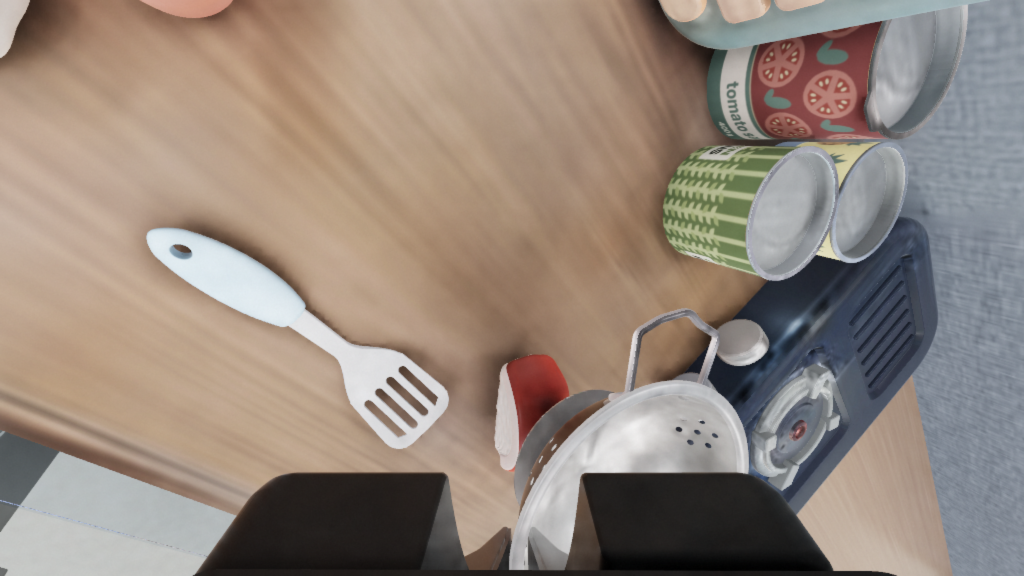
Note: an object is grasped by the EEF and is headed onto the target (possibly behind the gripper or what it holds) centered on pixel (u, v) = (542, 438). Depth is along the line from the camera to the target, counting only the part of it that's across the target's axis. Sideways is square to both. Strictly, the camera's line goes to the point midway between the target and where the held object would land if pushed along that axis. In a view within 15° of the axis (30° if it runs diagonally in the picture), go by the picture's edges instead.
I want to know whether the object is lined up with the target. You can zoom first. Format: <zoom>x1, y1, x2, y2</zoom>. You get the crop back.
<zoom>450, 330, 680, 560</zoom>
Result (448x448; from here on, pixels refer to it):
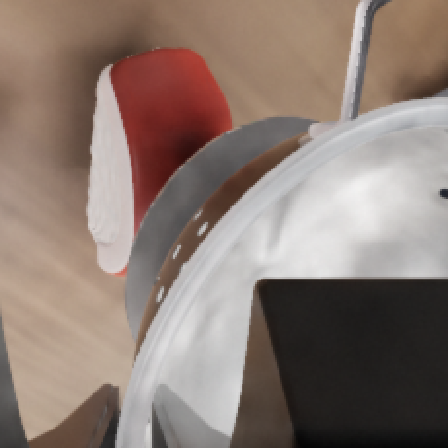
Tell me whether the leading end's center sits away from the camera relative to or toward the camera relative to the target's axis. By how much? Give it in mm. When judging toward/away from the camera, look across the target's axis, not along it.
Toward, 2 mm
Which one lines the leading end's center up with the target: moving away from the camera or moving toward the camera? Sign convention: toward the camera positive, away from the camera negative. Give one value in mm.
-2
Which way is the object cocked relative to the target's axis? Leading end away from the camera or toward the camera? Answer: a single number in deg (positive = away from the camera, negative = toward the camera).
5
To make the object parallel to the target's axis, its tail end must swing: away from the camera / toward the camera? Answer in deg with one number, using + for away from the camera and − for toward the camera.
5
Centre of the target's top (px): (180, 211)
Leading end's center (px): (253, 250)
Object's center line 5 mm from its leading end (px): (267, 263)
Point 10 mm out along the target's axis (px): (202, 238)
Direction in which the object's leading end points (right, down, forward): [-0.42, -0.20, 0.88]
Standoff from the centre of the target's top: 23 mm
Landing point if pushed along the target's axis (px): (197, 187)
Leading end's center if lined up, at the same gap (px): (234, 277)
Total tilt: 6°
